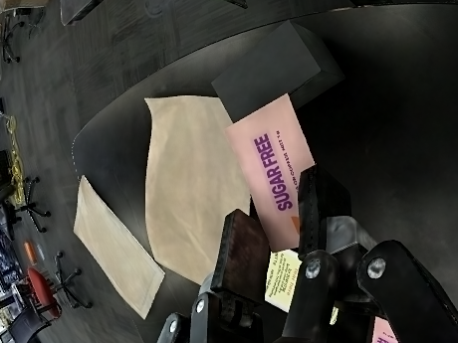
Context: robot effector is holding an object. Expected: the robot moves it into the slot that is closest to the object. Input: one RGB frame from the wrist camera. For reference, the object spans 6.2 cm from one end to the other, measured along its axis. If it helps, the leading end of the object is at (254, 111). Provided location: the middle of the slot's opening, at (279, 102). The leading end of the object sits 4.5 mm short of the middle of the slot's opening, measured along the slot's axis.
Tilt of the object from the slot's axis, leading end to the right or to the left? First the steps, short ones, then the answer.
Leading end at (254, 111)
50 mm back along its center line: (296, 221)
If it were straight, that would be at (310, 215)
The difference has a component of 15.3 px to the left
At about 2.39 px/mm, that's 15.3 / 2.39 = 6.4 mm
Its rear end leans asin(6.4 / 50) = 7° that way, so its leading end points to the right
Answer: right
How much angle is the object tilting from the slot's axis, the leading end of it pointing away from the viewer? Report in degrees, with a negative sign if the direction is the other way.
2
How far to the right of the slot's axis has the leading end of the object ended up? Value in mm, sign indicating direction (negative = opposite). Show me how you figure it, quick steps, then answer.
Leading end at (254, 111), slot at (279, 102)
Gap along the axis ≈ 4.5 mm
Pushed straight in, it lands at (249, 102)
Its miss has a component of 26.4 px to the left
Scale that way ≈ 2.14 px/mm
Offset = 26.4 / 2.14 = 12.3 mm
Answer: -12.3
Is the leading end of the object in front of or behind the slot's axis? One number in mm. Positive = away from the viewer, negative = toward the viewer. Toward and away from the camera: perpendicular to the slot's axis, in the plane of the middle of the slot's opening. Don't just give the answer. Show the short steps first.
Leading end at (254, 111), slot at (279, 102)
Gap along the axis ≈ 4.5 mm
Pushed straight in, it lands at (249, 102)
Its miss has a component of 13.8 px toward the viewer
Scale that way ≈ 0.54 px/mm
Offset = 13.8 / 0.54 = 25.6 mm
Answer: -25.6
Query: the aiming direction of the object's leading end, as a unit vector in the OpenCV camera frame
[-0.35, -0.94, 0.02]
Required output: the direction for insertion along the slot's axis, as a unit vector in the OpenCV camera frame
[-0.47, -0.88, 0.00]
